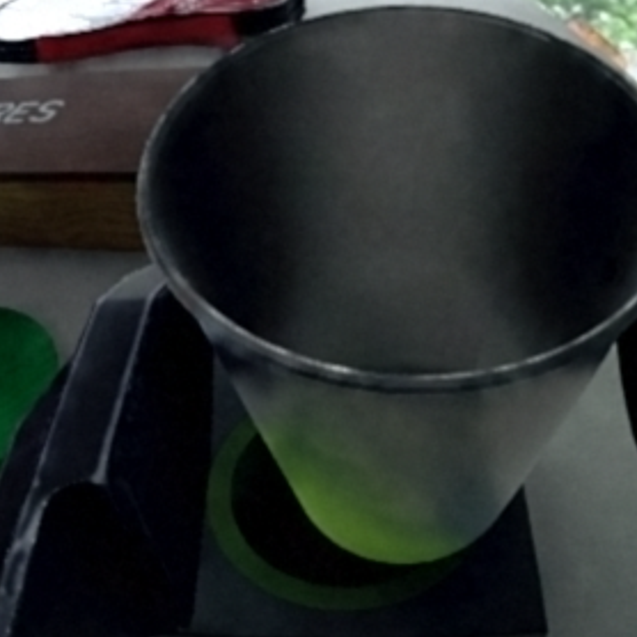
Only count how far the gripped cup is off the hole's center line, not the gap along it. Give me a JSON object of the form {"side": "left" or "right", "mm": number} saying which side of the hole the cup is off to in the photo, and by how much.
{"side": "right", "mm": 11.5}

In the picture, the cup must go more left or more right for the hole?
More left

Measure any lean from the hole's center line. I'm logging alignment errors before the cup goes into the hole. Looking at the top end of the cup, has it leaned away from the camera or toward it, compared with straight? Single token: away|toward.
toward

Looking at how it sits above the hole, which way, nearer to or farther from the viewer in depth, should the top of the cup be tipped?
Away from the viewer

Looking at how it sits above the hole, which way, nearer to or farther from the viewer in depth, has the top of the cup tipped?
Toward the viewer
